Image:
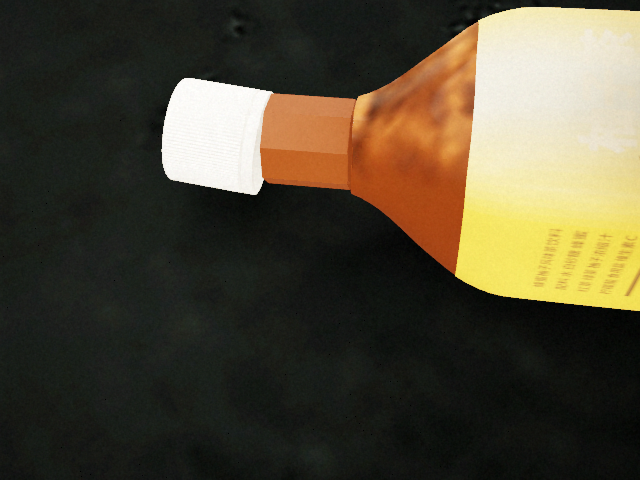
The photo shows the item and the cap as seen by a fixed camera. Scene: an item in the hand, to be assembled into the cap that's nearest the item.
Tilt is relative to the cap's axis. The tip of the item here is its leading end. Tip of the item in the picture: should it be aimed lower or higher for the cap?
higher

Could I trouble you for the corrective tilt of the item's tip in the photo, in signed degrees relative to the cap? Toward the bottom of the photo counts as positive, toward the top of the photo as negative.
-5.5°

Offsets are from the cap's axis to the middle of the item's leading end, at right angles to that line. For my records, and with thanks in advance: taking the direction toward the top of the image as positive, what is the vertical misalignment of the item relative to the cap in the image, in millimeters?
+1.6 mm

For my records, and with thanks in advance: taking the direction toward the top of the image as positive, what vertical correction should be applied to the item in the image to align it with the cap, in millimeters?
-1.6 mm

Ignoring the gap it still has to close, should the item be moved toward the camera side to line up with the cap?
No

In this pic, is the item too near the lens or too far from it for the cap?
Too near

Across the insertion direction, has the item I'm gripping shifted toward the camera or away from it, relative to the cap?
It has shifted toward the camera.

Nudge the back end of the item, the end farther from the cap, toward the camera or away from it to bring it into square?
Away from it

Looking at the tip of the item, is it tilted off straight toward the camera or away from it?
Away
